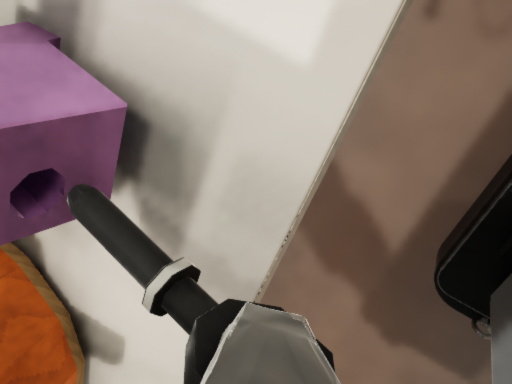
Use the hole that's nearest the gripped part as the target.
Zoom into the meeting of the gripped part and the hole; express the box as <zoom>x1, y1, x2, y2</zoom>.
<zoom>0, 100, 220, 320</zoom>
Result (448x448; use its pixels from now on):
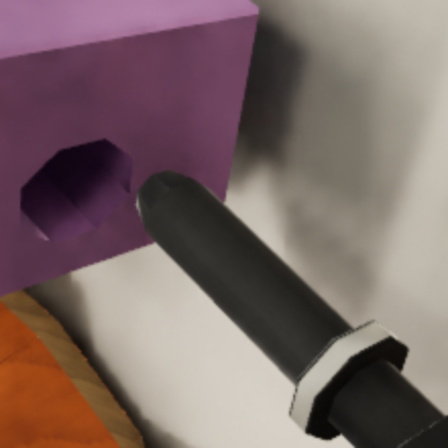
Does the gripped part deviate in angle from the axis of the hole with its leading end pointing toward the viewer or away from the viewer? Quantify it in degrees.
0°
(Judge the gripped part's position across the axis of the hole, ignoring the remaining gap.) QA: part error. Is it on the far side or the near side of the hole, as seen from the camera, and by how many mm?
Near side, 3 mm
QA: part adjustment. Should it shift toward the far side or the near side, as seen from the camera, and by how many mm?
Far side, 3 mm
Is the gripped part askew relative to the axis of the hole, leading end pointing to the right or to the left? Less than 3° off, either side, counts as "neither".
neither
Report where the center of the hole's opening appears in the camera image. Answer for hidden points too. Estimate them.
(78,191)
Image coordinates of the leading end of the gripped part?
(156,188)
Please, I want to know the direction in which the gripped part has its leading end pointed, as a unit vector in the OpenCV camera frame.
[-0.72, -0.56, 0.41]
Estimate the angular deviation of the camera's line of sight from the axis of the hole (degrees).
48
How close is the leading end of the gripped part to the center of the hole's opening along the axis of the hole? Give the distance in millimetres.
9 mm
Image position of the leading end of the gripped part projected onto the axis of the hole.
(126,241)
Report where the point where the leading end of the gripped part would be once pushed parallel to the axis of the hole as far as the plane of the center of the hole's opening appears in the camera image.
(106,140)
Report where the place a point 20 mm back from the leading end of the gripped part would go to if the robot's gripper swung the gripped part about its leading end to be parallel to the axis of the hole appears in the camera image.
(278,307)
